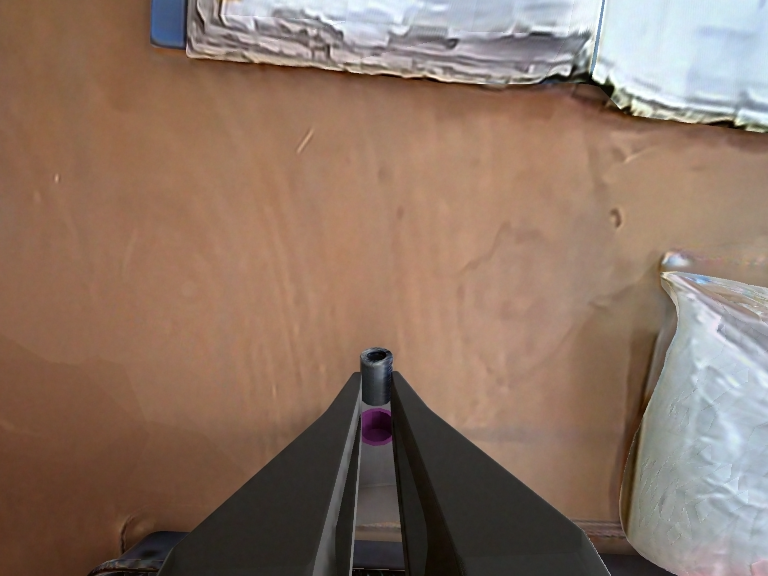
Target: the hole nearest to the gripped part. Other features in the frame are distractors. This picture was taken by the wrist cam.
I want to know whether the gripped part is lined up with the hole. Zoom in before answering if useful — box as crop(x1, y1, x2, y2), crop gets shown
crop(290, 340, 440, 490)
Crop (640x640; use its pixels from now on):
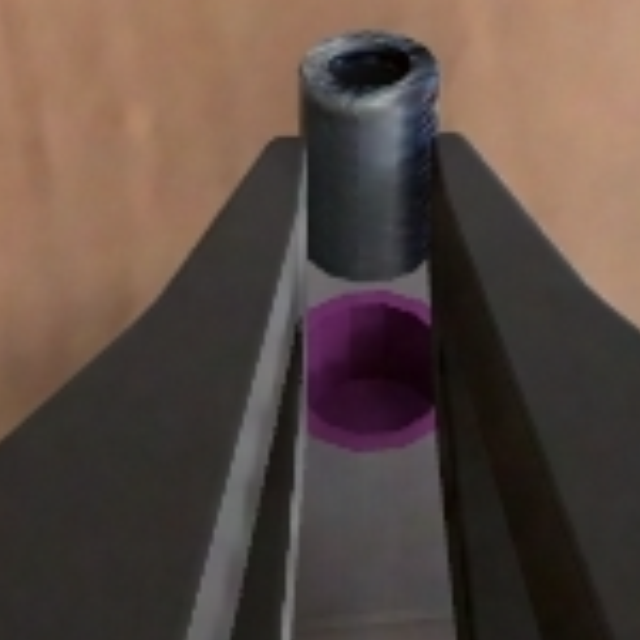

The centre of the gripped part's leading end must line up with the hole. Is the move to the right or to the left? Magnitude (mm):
Right, 0.3 mm

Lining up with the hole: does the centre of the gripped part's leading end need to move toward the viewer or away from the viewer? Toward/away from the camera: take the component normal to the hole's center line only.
Away

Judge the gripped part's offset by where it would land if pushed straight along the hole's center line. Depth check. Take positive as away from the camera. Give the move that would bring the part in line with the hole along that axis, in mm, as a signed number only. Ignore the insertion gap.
+3.8

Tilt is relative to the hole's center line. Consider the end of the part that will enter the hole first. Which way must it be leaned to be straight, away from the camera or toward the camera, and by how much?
Away from the camera, 5°

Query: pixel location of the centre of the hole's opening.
(371, 365)

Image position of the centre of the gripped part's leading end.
(368, 239)

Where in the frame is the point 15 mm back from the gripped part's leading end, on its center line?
(369, 98)

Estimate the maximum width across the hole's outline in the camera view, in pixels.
158 px

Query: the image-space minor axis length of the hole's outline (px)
129 px

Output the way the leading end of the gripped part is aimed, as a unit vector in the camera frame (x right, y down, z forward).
[-0.01, 0.95, 0.30]

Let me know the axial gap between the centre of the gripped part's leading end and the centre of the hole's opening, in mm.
20.4 mm

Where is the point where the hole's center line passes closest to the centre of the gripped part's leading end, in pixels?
(372, 210)

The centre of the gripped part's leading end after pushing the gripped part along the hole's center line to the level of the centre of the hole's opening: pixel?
(368, 396)

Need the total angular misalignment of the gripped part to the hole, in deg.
5°
